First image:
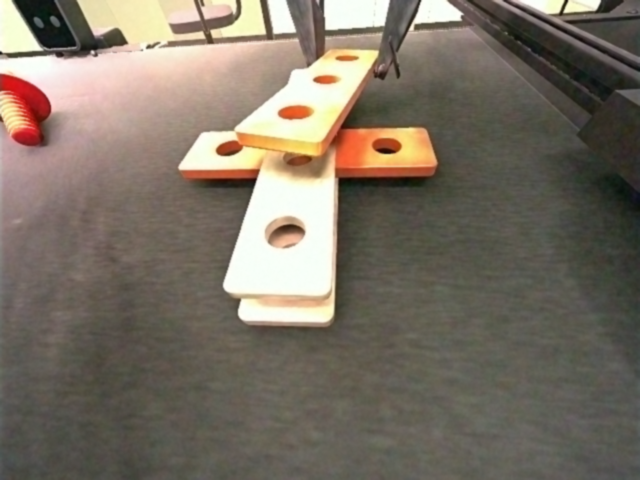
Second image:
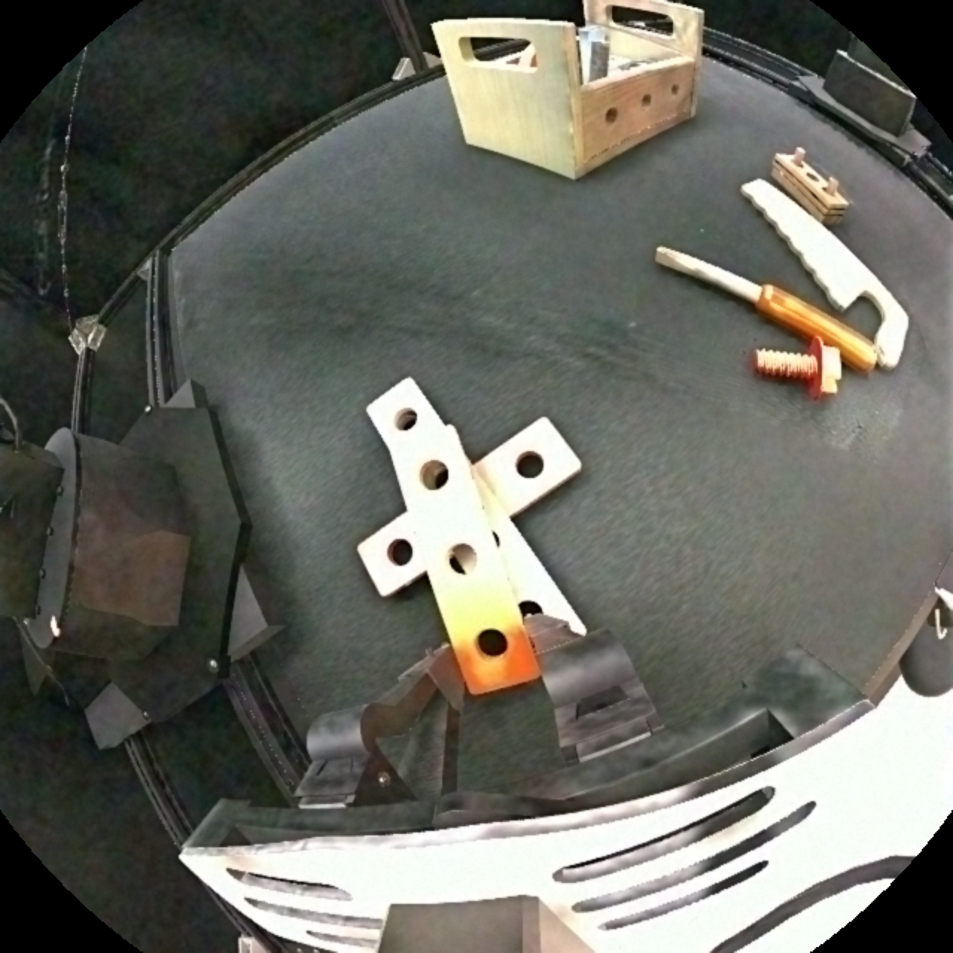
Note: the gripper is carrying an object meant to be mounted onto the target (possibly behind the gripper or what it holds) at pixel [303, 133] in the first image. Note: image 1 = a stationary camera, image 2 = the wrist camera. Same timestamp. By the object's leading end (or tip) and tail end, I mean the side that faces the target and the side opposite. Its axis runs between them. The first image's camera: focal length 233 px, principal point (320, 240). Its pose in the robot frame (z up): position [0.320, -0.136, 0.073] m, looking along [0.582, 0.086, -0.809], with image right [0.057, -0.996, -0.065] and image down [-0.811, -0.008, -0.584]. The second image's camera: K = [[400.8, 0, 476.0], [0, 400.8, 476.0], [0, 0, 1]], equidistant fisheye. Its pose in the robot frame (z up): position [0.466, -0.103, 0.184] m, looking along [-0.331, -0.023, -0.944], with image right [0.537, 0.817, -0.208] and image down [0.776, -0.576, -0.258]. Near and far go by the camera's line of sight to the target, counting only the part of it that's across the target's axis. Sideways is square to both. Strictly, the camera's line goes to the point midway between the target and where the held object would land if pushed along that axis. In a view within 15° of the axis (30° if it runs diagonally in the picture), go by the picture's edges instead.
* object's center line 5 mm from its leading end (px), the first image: (328, 79)

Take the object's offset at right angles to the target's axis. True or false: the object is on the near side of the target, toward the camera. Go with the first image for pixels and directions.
False

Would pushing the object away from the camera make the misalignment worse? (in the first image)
Yes
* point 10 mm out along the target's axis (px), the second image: (457, 504)
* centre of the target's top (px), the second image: (463, 509)
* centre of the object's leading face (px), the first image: (328, 92)
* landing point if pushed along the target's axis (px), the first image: (328, 109)
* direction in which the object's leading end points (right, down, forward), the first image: [0.04, 0.65, 0.76]

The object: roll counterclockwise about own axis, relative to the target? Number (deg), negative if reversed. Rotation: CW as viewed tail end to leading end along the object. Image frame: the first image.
-14.9

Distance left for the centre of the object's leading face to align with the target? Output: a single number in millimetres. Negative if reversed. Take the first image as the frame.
+12.4

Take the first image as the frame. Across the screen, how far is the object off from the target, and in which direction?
12.4 mm to the right
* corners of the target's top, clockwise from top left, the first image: (292, 69), (338, 66), (332, 296), (218, 293)

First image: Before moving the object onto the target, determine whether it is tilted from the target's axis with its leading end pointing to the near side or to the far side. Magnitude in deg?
near side, 4.4°
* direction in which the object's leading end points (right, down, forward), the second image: [0.18, 0.18, 0.97]
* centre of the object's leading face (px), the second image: (463, 559)
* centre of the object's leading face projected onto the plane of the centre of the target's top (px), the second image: (468, 560)

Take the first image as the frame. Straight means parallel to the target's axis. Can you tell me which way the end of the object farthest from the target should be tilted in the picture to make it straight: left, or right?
Left

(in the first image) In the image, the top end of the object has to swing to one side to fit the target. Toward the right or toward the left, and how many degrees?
Toward the left, 1.9°
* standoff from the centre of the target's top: 7.8 mm
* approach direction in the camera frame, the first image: [0.07, 0.58, 0.81]
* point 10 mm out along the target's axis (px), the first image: (300, 109)

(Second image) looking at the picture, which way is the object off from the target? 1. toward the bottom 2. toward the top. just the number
1

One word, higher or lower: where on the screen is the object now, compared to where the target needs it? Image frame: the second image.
lower
